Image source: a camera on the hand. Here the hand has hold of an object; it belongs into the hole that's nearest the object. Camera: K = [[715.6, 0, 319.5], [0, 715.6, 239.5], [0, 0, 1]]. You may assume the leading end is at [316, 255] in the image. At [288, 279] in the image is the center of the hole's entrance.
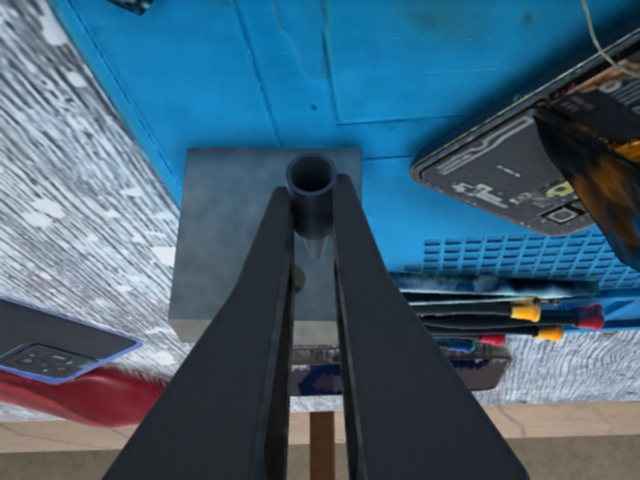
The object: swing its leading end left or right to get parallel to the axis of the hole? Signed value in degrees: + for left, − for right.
0
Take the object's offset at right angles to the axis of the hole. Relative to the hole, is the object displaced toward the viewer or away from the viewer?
Toward the viewer
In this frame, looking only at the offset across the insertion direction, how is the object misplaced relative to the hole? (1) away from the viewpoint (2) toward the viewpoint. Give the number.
2
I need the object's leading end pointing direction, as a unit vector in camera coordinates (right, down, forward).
[0.01, 0.43, 0.90]
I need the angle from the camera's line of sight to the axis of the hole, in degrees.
23°
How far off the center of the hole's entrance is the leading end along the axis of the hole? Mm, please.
24 mm
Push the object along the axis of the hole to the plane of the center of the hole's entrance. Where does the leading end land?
[318, 291]
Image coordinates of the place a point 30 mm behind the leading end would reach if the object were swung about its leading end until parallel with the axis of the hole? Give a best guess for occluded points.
[313, 197]
